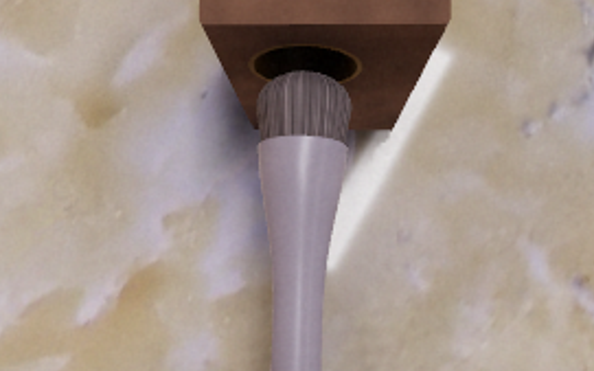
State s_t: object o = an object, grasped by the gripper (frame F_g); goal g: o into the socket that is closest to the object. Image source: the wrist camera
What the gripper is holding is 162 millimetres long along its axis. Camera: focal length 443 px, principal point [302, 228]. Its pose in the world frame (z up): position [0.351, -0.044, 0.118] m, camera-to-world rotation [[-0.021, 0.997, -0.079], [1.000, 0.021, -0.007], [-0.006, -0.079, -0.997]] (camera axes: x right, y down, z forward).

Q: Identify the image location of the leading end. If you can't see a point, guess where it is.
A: [304, 75]

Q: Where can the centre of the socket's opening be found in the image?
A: [305, 68]

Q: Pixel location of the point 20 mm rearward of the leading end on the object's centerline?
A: [301, 185]

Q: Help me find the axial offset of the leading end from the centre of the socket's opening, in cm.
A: 0.23

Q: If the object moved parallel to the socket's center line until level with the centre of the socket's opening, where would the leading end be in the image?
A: [305, 63]

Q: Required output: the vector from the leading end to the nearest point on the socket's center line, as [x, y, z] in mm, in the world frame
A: [0.0, 0.0, -1.8]

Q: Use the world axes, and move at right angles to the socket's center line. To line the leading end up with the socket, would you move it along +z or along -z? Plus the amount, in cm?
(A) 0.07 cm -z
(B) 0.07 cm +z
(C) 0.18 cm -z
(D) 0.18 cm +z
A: C

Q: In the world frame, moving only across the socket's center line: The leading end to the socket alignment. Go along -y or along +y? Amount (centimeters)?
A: 0.00 cm

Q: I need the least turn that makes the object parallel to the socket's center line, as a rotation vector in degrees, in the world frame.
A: [0, 1, 0]

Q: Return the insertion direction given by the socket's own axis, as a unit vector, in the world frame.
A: [-1.00, 0.00, 0.00]
